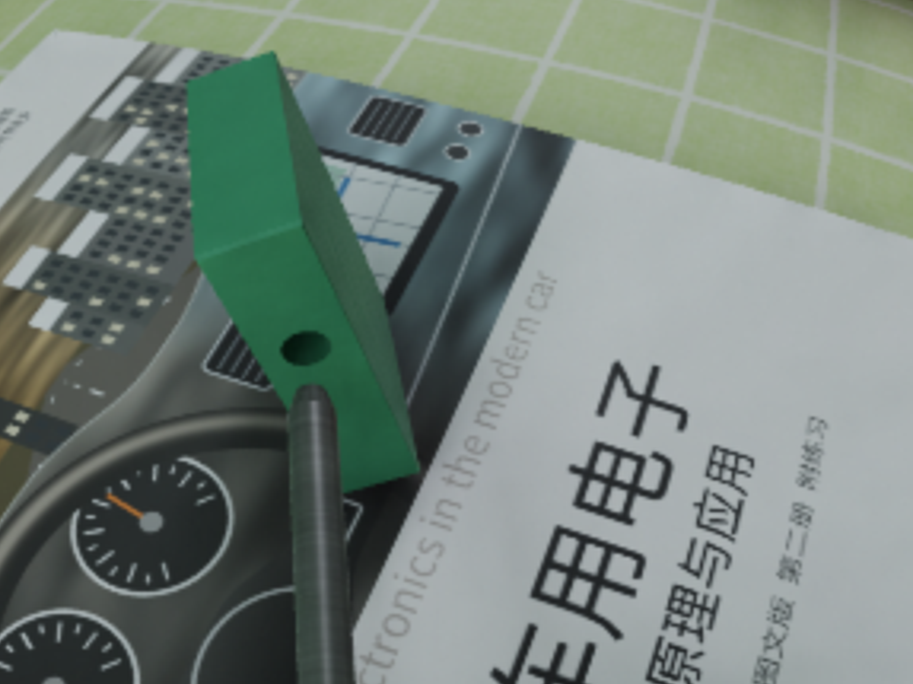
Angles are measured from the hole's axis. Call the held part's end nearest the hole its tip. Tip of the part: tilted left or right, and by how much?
Right by 4°
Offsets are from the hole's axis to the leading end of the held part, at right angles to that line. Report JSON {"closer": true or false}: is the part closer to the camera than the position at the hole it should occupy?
{"closer": true}
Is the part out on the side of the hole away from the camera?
No
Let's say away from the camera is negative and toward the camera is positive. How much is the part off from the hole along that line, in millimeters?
+2 mm
